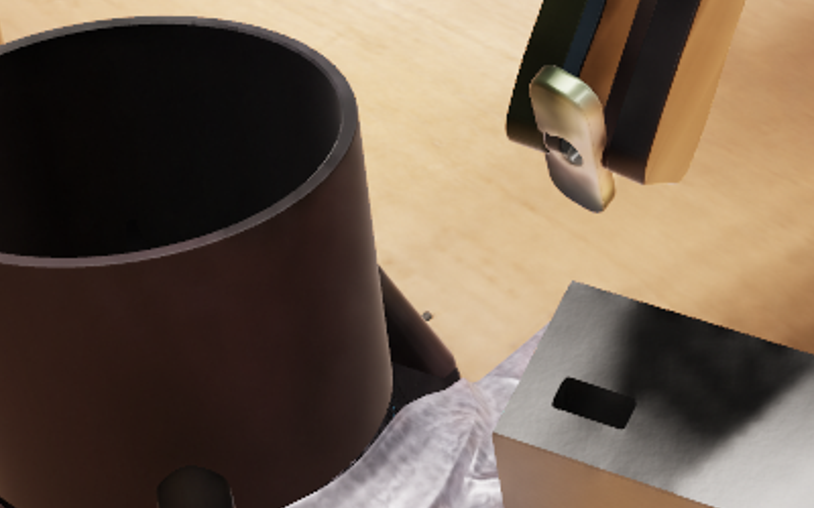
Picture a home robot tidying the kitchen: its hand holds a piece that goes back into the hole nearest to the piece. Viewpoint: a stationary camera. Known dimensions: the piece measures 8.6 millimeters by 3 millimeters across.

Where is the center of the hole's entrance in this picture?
[594, 403]

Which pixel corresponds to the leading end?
[585, 197]

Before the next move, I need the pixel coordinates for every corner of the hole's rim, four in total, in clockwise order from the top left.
[565, 375], [638, 399], [623, 431], [549, 406]

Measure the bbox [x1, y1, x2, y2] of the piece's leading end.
[555, 174, 615, 220]

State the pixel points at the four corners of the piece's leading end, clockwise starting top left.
[569, 174], [615, 202], [601, 220], [555, 192]

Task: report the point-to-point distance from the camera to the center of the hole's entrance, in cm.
23.8 cm

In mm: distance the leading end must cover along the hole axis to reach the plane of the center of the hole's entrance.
33.4 mm

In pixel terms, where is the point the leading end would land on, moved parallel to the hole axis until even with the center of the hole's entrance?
[594, 348]

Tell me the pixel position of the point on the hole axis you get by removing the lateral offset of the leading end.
[584, 255]

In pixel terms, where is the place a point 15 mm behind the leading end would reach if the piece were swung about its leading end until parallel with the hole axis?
[580, 116]

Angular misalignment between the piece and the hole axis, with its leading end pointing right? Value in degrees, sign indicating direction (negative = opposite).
+4

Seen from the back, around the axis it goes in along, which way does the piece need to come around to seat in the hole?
Counterclockwise

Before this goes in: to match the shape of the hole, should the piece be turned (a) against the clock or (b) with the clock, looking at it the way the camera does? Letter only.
a

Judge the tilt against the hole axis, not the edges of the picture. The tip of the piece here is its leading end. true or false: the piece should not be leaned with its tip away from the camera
true

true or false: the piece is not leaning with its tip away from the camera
false

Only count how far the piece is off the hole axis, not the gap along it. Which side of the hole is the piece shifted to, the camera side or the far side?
The far side, 9.2 mm.

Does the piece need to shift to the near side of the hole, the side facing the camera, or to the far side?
near

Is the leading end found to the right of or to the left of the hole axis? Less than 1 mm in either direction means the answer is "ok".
ok

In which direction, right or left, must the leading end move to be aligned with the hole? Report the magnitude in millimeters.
Left, 0.6 mm
